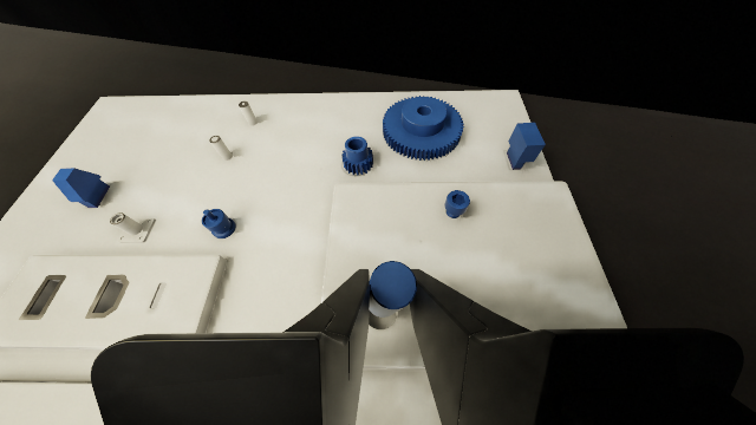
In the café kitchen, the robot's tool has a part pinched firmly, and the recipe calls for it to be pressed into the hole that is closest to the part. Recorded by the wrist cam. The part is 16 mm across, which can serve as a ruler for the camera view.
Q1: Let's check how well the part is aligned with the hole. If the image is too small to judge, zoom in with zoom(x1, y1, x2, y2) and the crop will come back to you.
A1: zoom(340, 240, 460, 360)
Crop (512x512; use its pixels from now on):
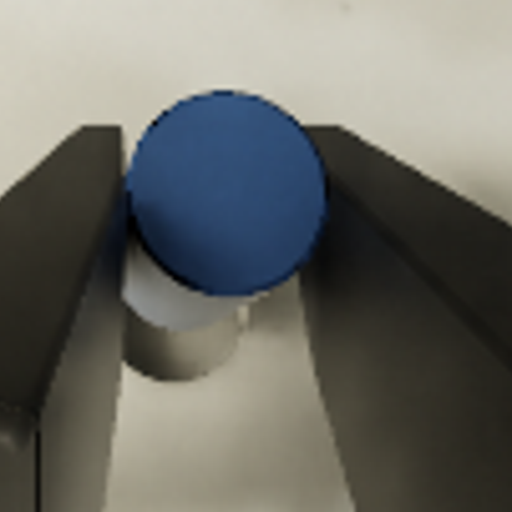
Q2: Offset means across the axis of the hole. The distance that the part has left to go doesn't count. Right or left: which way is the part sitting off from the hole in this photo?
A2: right
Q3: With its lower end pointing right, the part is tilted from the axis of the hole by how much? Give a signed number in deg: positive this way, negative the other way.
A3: -5
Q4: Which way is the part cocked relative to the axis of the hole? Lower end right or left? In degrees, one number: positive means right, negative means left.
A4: -5
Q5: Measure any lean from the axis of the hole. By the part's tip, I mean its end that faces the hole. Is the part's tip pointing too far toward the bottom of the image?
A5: No
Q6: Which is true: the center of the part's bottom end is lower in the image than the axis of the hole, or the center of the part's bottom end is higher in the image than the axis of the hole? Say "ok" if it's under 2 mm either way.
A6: Higher
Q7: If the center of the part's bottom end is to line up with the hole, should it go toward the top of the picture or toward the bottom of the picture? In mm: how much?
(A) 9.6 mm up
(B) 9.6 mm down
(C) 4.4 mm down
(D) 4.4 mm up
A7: C
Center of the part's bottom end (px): [182, 258]
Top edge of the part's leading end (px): [182, 188]
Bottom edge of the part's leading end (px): [182, 331]
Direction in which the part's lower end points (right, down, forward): [-0.06, 0.40, 0.91]
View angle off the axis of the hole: 11 degrees
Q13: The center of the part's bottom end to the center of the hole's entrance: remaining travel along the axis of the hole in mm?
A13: Can't tell exactly when looking along the axis: roughly 0 to 10 mm. A side view would settle it.
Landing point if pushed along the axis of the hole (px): [183, 268]
